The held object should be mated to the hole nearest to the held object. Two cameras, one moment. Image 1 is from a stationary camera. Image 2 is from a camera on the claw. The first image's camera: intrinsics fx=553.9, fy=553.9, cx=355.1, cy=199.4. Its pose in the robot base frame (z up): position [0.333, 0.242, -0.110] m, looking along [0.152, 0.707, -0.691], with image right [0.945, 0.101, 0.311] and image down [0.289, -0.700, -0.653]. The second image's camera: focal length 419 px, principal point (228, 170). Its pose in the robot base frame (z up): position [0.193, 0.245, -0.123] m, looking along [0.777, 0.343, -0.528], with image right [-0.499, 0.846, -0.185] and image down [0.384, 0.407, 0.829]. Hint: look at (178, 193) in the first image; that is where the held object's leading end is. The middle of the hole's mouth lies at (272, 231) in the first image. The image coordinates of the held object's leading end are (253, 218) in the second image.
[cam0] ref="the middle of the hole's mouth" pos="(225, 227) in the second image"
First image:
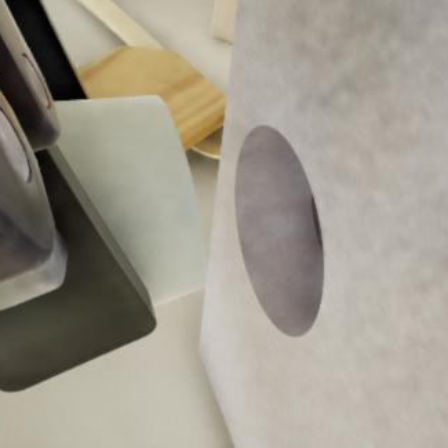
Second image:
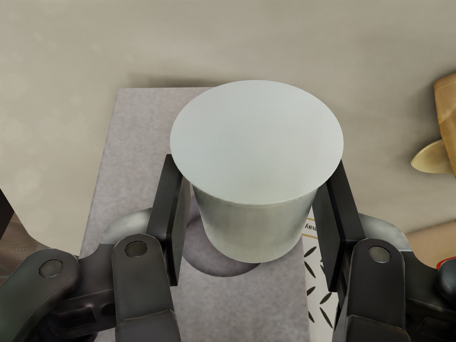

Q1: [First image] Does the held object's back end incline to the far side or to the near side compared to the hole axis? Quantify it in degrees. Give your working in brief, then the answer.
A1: If it were straight, the held object would be seen about 77° from end-on
It's seen about 82° from end-on
Its back end leans 82 - 77 = 5° to the far side, so its leading end points to the near side
Answer: 5 deg to the far side
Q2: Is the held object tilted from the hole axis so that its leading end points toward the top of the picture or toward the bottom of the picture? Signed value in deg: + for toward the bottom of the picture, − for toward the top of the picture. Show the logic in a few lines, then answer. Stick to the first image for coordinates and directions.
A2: Leading end at (178, 193)
10 mm back along its center line: (123, 205)
If it were straight, that would be at (122, 200)
The difference has a component of 4.5 px toward the bottom of the picture
At about 5.5 px/mm, that's 4.5 / 5.5 = 0.8 mm
Its back end leans asin(0.8 / 10) = 5° that way, so its leading end points toward the top of the picture
Answer: -5
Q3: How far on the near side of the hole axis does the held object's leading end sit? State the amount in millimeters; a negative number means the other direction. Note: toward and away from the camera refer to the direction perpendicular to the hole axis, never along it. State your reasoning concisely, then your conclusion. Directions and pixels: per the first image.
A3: The first image: leading end at (178, 193), hole at (272, 231)
The second image: leading end at (253, 218), hole at (225, 227)
Let g be the gap along the axis, d the offset away from the first image's camera, and s the offset downward in the first image
s ≈ -10.2 mm
In the first image it looks 16.1 mm out along the axis: 0.93 g + 0.37 d + 0.02 s = 16.1
In the second image it looks 10.7 mm across the axis (right is positive): 0.81 d - 0.59 s = 10.7
Solving: g = 15.2 mm, d = 5.8 mm
Answer: -5.8
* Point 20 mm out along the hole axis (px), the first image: (168, 250)
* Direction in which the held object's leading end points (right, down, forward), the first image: [0.88, -0.23, 0.43]
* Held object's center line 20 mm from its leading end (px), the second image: (254, 185)
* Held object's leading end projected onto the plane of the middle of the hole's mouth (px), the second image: (252, 235)
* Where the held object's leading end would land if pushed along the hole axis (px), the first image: (253, 183)
